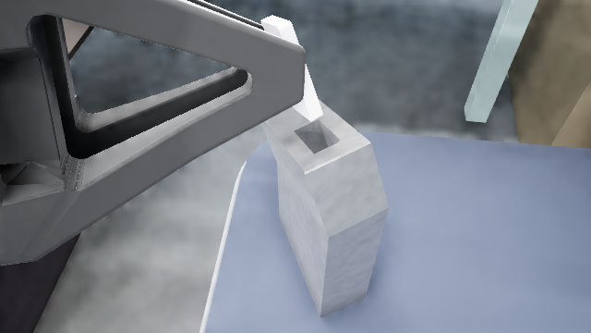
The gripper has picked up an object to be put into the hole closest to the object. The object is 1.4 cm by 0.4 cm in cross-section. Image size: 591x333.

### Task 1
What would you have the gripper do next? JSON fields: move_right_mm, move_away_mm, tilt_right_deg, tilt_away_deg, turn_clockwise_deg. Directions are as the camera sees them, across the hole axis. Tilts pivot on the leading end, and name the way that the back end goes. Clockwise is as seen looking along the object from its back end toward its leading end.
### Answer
{"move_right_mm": -0.1, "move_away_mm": 1.8, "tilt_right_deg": 1, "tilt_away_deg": 1, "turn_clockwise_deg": 4}

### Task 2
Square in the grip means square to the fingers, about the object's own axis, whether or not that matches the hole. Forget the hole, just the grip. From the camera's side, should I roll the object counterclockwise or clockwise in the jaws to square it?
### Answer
clockwise

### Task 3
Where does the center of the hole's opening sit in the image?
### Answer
[316, 135]

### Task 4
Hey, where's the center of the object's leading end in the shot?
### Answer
[308, 112]

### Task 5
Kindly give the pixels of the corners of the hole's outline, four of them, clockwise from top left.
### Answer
[293, 130], [318, 119], [341, 141], [314, 154]

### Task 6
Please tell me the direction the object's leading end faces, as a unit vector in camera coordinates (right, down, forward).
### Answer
[0.33, 0.80, 0.51]

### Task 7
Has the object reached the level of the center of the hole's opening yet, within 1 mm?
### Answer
No

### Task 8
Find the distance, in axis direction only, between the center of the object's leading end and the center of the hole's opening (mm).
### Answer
9.1 mm

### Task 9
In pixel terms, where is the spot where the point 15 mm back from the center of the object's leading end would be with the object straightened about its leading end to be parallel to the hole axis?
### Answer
[292, 64]

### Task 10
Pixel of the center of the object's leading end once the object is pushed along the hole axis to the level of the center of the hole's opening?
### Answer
[317, 138]

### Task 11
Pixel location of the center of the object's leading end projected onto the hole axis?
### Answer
[307, 109]
